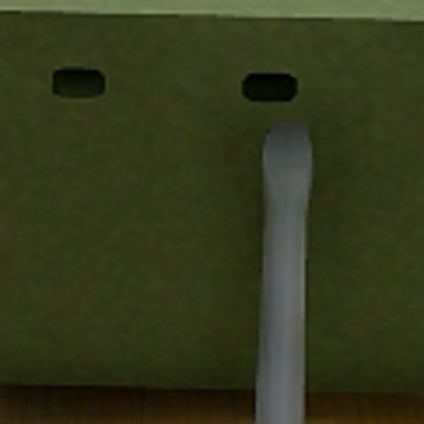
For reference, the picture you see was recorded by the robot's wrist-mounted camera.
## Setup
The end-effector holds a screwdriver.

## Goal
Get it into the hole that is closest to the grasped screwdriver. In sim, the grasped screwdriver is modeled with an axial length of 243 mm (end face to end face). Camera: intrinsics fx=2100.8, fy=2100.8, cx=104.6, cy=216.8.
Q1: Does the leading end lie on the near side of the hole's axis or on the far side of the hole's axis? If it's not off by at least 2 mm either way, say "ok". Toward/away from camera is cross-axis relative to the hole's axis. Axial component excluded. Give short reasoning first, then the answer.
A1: Leading end at (288, 124), hole at (269, 87)
Gap along the axis ≈ 4.6 mm
Pushed straight in, it lands at (286, 108)
Its miss has a component of 22.6 px to the far side
Scale that way ≈ 6.95 px/mm
Offset = 22.6 / 6.95 = 3.3 mm
Answer: Far side
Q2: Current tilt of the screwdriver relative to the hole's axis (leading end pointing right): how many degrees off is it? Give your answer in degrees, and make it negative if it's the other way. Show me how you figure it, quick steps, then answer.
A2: Leading end at (288, 124)
50 mm back along its center line: (280, 336)
If it were straight, that would be at (310, 333)
The difference has a component of 30.3 px left
At about 9.36 px/mm, that's 30.3 / 9.36 = 3.2 mm
Its tail end leans asin(3.2 / 50) = 4° that way, so its leading end points right
Answer: 4
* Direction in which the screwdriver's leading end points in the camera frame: [0.09, -0.49, 0.86]
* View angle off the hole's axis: 26°
